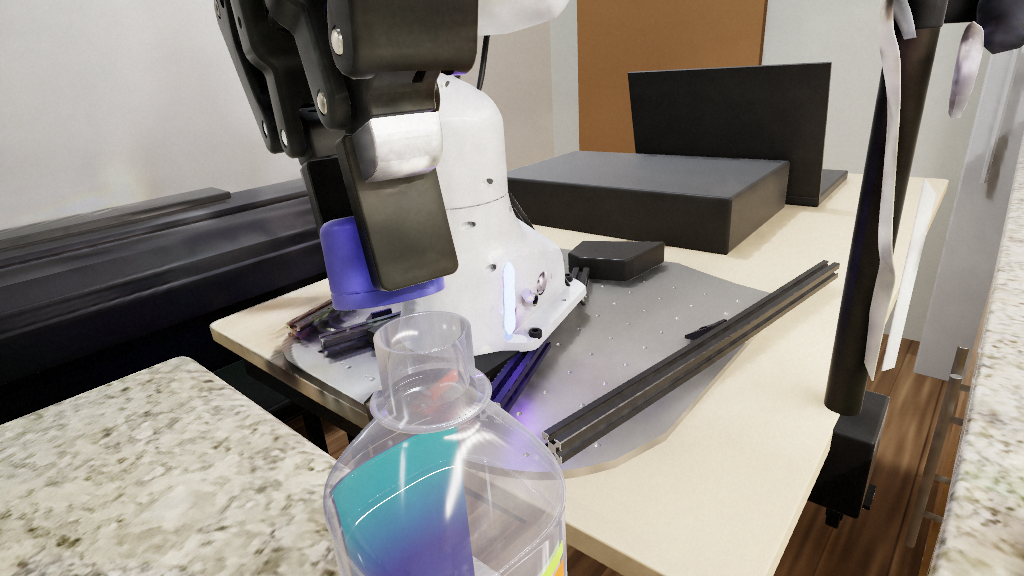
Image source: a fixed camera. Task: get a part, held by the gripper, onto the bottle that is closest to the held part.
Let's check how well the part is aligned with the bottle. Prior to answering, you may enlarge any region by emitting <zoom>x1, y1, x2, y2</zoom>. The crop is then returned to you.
<zoom>260, 180, 510, 430</zoom>
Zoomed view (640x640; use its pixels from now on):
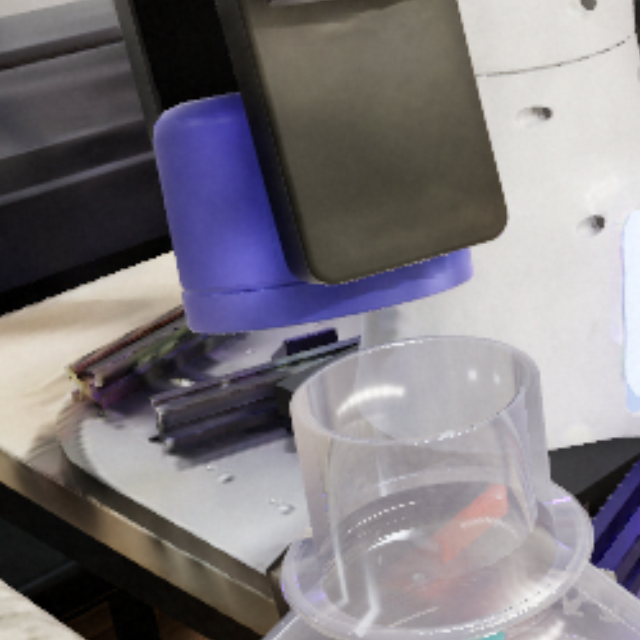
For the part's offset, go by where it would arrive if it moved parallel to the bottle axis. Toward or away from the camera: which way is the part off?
Away from the camera
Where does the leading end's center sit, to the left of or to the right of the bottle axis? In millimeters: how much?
7.0 mm left
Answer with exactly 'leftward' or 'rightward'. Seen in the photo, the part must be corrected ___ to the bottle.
rightward
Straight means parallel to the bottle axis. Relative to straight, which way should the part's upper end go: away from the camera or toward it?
Its upper end should go toward the camera.
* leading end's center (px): (334, 301)
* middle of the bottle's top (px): (416, 387)
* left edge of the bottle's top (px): (288, 407)
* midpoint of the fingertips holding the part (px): (337, 258)
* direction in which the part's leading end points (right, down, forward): [0.16, 0.98, 0.14]
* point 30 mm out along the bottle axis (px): (376, 100)
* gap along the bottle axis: 4.8 mm
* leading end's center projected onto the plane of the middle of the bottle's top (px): (341, 341)
